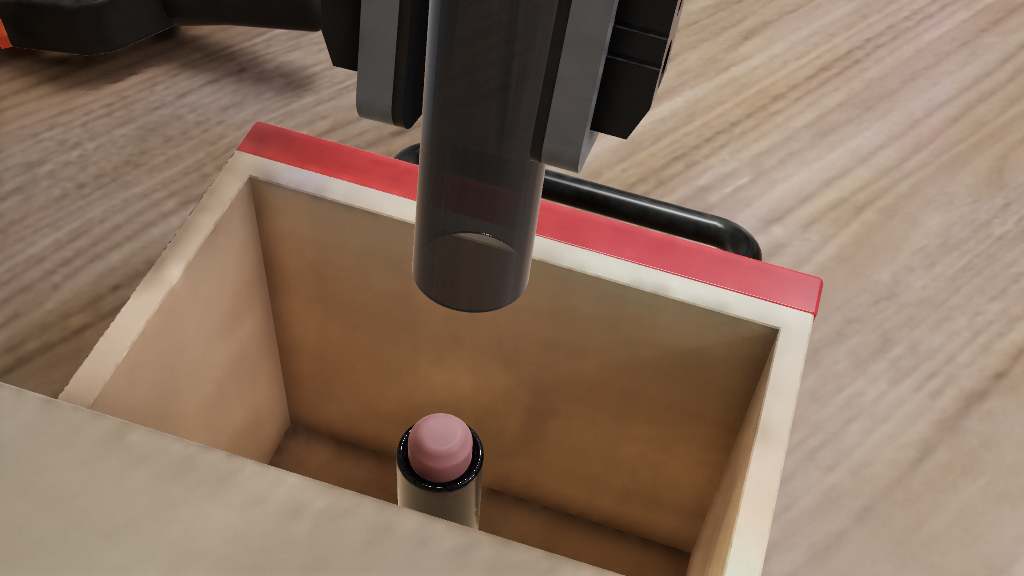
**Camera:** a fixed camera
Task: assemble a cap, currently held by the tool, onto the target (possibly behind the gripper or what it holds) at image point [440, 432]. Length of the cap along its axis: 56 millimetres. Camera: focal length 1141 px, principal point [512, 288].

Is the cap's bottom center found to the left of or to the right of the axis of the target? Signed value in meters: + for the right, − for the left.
0.004
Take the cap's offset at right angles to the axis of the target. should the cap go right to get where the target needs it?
no
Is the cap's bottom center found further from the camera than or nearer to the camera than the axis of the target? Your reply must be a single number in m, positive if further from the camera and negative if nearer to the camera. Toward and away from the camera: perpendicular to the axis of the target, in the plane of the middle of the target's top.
0.009
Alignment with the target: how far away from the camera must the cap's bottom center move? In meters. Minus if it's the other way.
-0.009
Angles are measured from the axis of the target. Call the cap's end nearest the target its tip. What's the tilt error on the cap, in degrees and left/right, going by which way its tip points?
2° left
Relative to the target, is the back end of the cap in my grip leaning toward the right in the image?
Yes
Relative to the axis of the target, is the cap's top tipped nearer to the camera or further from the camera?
further
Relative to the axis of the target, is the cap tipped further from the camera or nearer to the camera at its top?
further
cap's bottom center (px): [470, 271]
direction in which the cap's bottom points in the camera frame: [-0.10, 0.71, 0.69]
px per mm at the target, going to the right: 5.6
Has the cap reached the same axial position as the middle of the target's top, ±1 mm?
no
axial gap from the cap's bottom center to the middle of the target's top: 0.035 m
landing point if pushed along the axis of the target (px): [464, 392]
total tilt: 7 degrees
